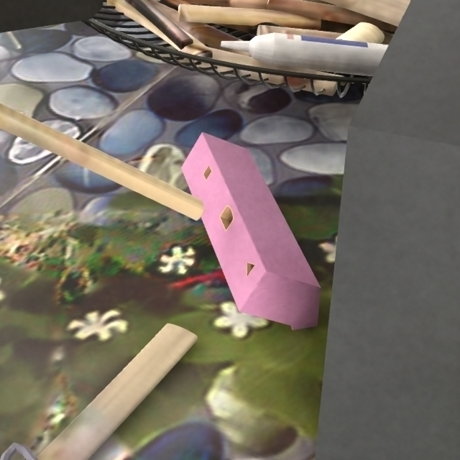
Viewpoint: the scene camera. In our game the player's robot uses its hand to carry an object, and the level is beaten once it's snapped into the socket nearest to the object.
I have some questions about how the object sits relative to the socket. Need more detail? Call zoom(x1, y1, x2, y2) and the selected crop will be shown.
zoom(140, 140, 280, 280)
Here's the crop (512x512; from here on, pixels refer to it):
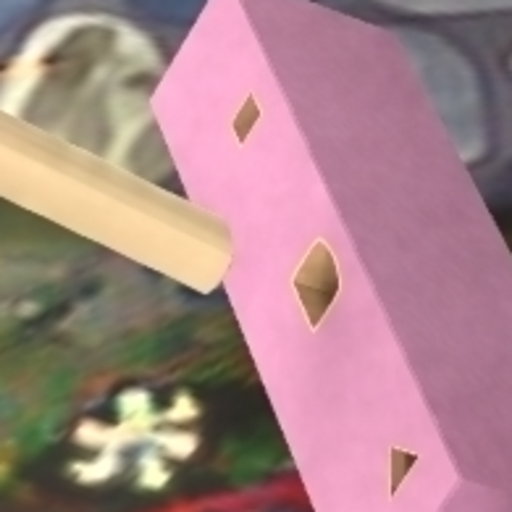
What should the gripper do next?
Swing the object's back end 7° down in the image and 3° toward the camera, pivoting on its leading end. Move the object 0.6 mm up in the image and 2.1 mm toward the camera. Then push it straight in.
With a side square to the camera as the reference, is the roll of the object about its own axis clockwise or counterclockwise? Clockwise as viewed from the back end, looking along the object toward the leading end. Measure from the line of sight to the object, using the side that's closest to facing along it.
clockwise
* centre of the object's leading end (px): [220, 254]
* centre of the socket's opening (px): [317, 281]
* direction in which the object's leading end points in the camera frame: [0.81, 0.38, 0.44]
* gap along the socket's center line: 12.6 mm
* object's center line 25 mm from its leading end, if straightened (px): [38, 195]
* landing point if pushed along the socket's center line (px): [308, 283]
